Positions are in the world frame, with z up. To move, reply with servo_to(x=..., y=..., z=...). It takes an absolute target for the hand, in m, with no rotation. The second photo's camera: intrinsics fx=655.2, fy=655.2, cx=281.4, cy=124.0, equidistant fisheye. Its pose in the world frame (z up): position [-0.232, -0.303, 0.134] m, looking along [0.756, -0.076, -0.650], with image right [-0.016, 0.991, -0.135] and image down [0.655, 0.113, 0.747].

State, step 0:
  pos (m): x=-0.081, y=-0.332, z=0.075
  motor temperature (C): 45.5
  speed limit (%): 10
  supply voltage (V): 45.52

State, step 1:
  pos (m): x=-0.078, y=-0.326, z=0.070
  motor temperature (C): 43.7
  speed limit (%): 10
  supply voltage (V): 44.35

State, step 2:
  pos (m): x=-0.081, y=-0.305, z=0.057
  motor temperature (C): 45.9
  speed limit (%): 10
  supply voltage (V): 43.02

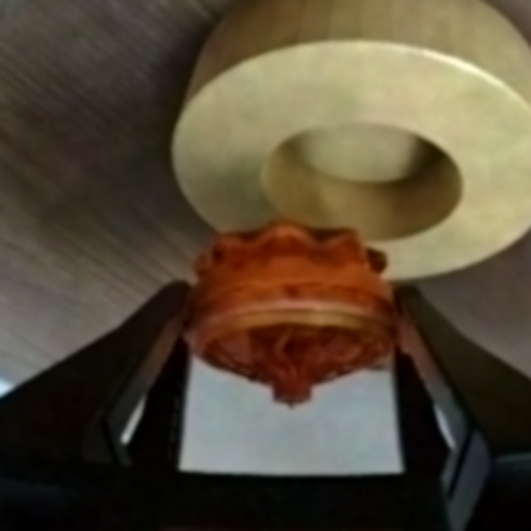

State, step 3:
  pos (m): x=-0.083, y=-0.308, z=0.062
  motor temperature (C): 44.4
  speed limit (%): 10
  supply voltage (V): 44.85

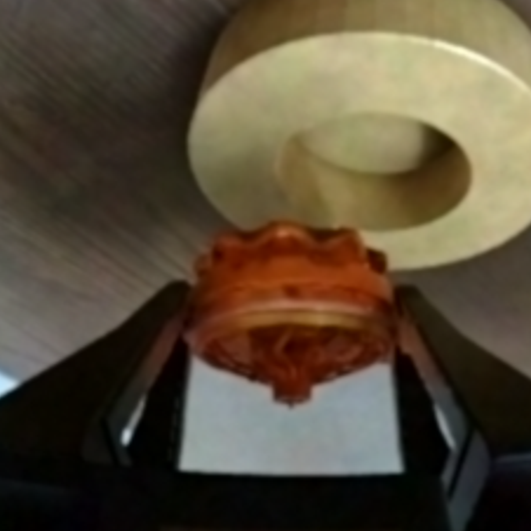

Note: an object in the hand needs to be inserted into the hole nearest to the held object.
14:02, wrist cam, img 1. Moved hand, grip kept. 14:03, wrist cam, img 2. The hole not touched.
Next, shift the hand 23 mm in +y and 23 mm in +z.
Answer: servo_to(x=-0.083, y=-0.285, z=0.085)
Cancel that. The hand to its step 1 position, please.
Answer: servo_to(x=-0.078, y=-0.326, z=0.070)
